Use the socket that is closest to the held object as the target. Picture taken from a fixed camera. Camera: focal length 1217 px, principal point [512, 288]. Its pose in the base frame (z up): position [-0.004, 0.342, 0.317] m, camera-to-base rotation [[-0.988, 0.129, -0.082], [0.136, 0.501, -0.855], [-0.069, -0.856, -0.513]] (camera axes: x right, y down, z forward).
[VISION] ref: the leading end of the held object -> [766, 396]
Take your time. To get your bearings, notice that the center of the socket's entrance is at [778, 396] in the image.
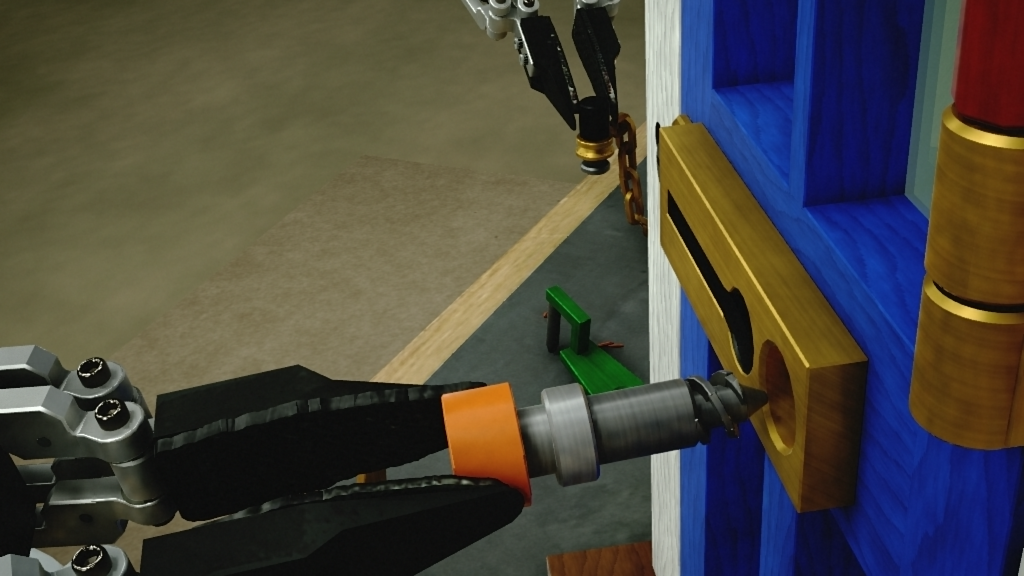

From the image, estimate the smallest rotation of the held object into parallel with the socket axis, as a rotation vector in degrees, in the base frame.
[0, -4, 0]
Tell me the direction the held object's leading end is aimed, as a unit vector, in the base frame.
[-1.00, 0.00, 0.06]
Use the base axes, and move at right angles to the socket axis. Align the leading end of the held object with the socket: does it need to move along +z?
yes
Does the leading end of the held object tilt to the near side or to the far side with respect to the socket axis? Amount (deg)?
2.5° to the near side
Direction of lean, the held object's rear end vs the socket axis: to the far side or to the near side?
far side
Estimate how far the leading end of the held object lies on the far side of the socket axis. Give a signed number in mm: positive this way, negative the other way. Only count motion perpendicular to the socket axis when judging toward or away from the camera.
4
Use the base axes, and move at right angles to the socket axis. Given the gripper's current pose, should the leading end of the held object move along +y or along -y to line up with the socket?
+y
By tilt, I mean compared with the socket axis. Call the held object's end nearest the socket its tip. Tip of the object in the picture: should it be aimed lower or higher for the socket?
lower
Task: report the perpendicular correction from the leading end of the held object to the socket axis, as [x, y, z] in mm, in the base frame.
[0.0, 3.2, 2.2]
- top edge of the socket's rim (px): [769, 344]
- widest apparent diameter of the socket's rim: 105 px
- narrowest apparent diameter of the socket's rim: 30 px
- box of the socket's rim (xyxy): [762, 345, 796, 449]
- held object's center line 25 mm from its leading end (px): [625, 424]
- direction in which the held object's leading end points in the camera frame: [0.98, -0.18, 0.05]
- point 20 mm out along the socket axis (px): [663, 413]
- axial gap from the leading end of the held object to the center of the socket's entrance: 1 mm
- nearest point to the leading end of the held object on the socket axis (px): [773, 397]
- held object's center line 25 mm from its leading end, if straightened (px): [624, 416]
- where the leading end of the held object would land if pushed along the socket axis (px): [771, 396]
